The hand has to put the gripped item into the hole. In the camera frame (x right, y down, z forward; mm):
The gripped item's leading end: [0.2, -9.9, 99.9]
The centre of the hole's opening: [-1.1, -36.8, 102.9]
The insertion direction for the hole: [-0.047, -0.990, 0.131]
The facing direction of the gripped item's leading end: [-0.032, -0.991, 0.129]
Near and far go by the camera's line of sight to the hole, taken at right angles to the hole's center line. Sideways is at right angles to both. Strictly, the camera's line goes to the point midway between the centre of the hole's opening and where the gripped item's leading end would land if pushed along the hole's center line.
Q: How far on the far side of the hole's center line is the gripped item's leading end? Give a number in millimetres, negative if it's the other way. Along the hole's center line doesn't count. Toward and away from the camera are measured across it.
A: 0.6

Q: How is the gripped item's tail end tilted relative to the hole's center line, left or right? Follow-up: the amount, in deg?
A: 1° left

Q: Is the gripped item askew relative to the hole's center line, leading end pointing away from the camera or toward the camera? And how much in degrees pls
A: 0°
